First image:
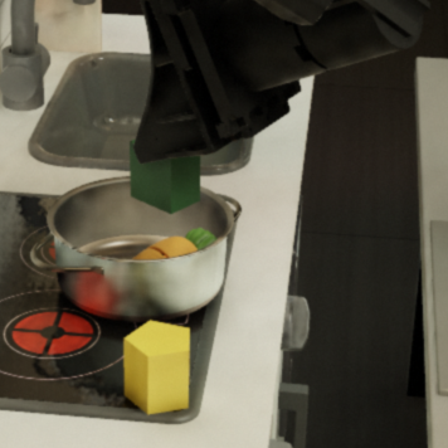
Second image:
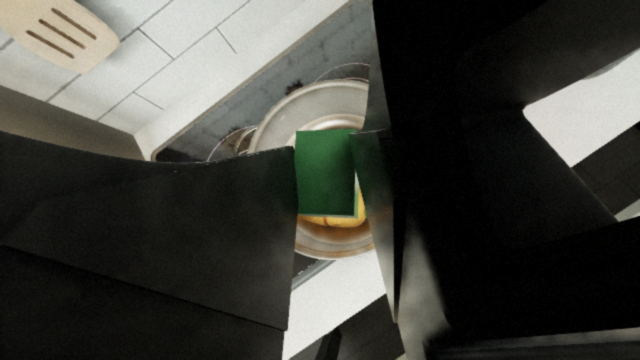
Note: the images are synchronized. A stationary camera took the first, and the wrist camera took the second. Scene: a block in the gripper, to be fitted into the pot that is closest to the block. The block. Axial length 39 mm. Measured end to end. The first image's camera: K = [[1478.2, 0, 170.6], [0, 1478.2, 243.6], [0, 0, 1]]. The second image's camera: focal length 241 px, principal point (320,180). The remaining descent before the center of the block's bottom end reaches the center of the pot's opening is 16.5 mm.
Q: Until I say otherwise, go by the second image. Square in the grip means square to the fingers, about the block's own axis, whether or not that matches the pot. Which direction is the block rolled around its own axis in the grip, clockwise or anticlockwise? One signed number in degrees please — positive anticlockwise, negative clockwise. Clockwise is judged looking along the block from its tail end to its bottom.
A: -11
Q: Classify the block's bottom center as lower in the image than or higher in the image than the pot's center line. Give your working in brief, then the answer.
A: Bottom at (335,185), pot at (330,164)
Gap along the axis ≈ 16.5 mm
Pushed straight in, it lands at (338,189)
Its miss has a component of 25.2 px toward the bottom of the picture
Scale that way ≈ 1.5 px/mm
Offset = 25.2 / 1.5 = 16.8 mm
So: Lower
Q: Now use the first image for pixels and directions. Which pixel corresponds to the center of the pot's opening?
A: (140,215)
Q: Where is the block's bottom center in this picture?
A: (165,198)
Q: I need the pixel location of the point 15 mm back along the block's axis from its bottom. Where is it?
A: (165,177)
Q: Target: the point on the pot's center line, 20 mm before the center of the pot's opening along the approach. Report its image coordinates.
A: (140,188)
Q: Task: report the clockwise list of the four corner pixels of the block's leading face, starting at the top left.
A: (130,196), (159,183), (200,200), (171,214)
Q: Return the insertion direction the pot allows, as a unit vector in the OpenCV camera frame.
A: [-0.01, 0.88, 0.47]
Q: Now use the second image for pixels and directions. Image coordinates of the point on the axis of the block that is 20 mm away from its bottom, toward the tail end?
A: (330,179)
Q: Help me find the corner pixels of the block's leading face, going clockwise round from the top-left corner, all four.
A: (314,155), (359,154), (358,218), (311,216)
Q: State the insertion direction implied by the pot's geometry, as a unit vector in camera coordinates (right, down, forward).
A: [0.19, 0.17, 0.97]
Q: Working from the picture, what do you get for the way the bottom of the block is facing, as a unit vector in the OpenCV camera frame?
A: [0.19, 0.18, 0.96]
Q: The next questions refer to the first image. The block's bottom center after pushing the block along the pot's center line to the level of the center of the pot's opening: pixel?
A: (165,221)
